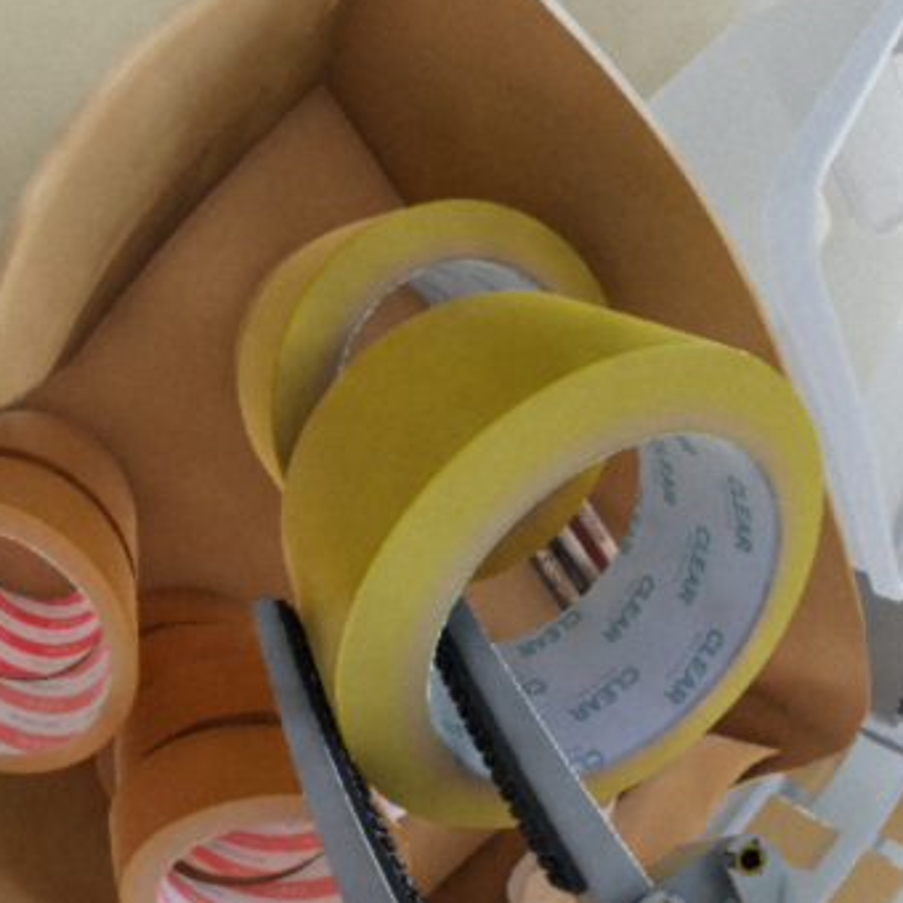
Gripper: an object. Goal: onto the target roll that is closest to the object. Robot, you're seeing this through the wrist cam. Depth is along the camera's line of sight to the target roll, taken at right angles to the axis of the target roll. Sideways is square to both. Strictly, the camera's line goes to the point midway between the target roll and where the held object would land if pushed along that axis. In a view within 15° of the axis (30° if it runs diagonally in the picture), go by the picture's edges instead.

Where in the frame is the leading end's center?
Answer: [500, 507]

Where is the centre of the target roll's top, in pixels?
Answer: [472, 403]

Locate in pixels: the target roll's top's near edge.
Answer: [293, 310]

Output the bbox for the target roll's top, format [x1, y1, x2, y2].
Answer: [269, 200, 621, 589]

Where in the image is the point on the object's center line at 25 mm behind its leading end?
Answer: [545, 551]

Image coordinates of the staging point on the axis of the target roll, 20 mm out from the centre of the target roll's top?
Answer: [508, 415]

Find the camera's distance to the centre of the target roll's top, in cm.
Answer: 18.6 cm

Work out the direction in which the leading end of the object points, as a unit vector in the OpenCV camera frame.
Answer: [-0.42, -0.24, 0.87]

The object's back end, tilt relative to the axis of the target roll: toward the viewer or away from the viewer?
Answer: Toward

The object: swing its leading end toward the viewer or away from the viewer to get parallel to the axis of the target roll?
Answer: Toward

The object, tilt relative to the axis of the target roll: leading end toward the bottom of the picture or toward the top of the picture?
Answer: Up
